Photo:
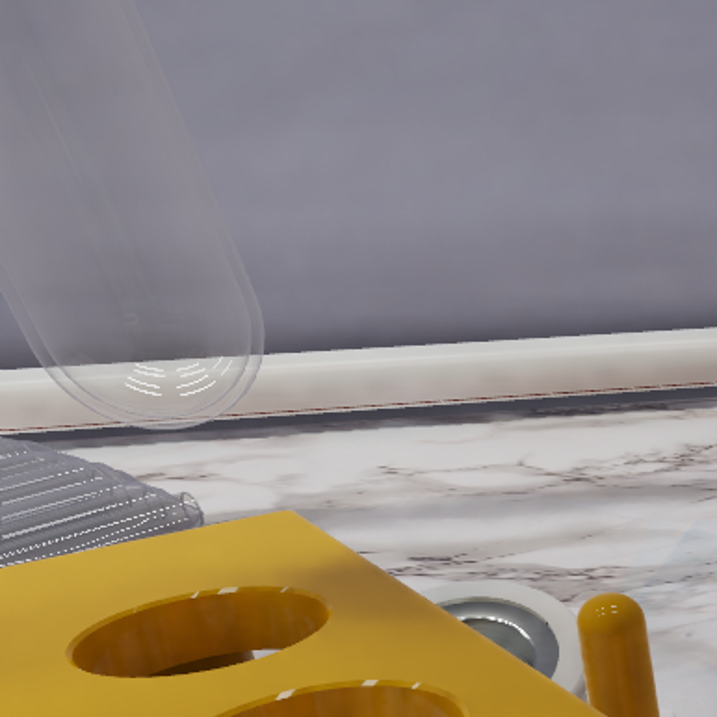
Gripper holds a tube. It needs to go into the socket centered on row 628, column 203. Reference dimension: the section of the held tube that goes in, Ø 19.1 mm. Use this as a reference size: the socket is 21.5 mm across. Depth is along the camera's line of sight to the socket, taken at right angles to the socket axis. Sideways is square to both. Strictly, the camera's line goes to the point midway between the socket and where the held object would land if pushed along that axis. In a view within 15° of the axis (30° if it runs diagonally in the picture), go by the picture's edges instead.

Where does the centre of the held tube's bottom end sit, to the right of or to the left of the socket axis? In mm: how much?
Right, 4.4 mm
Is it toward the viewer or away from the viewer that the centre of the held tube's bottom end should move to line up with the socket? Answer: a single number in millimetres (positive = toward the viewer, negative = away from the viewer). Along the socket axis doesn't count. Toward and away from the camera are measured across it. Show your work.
Bottom at (194, 422), socket at (203, 628)
Gap along the axis ≈ 16.6 mm
Pushed straight in, it lands at (241, 583)
Its miss has a component of 38.1 px away from the viewer
Scale that way ≈ 3.24 px/mm
Offset = 38.1 / 3.24 = 11.8 mm
So: +11.8
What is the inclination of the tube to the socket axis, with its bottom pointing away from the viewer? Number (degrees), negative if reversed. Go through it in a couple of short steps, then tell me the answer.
If it were straight, the tube would be seen about 78° from end-on
It's seen about 75° from end-on
Its tail end leans 78 - 75 = 3° toward the viewer, so its bottom points away from the viewer
So: +3
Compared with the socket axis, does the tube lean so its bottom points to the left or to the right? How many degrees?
Right, 9 degrees
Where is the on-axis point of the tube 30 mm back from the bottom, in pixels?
(32, 78)
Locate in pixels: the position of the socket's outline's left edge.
(69, 653)
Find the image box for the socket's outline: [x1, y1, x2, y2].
[70, 587, 328, 676]
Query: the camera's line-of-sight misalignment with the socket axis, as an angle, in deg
71 degrees
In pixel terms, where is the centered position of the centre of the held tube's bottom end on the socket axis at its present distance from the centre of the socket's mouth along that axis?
(149, 456)
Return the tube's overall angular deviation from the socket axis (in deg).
9 degrees
